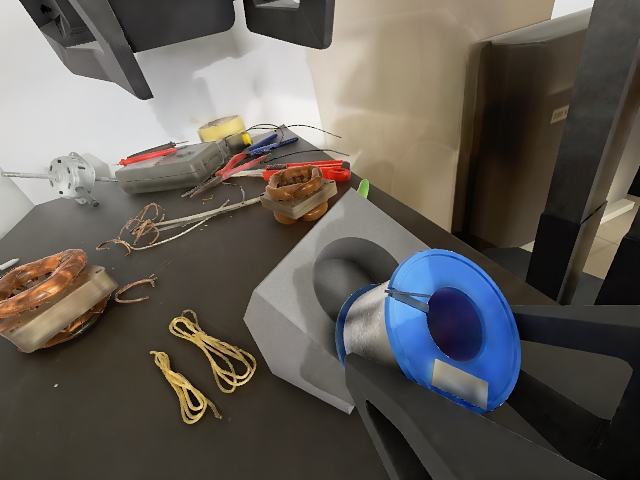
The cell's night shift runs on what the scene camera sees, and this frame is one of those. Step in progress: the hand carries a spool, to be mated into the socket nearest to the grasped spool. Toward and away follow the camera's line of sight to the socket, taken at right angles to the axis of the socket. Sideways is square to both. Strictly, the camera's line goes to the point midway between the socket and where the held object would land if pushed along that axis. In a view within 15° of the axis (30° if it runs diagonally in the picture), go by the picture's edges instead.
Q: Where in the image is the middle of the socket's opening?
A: (362, 282)
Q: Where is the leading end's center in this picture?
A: (386, 339)
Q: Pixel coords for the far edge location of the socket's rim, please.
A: (397, 262)
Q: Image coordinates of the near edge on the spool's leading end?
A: (344, 370)
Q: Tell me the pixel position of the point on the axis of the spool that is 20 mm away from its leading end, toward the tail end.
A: (415, 332)
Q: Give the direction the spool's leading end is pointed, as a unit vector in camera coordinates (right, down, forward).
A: [-0.34, 0.40, 0.85]
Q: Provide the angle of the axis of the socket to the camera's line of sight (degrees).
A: 34
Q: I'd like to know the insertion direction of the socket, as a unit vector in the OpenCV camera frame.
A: [-0.31, 0.49, 0.82]
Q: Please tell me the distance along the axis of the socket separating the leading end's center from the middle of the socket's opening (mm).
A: 2.9
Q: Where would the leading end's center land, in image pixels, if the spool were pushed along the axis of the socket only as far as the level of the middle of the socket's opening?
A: (383, 340)
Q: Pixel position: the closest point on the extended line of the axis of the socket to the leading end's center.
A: (365, 280)
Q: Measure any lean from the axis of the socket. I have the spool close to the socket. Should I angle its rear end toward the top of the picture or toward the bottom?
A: Top
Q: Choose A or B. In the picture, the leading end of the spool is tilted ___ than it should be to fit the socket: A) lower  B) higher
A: B
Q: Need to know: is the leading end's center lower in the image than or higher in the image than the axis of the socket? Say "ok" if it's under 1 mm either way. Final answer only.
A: lower
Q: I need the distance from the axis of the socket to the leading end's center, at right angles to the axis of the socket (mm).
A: 26.9
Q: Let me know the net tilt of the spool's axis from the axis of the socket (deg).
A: 6
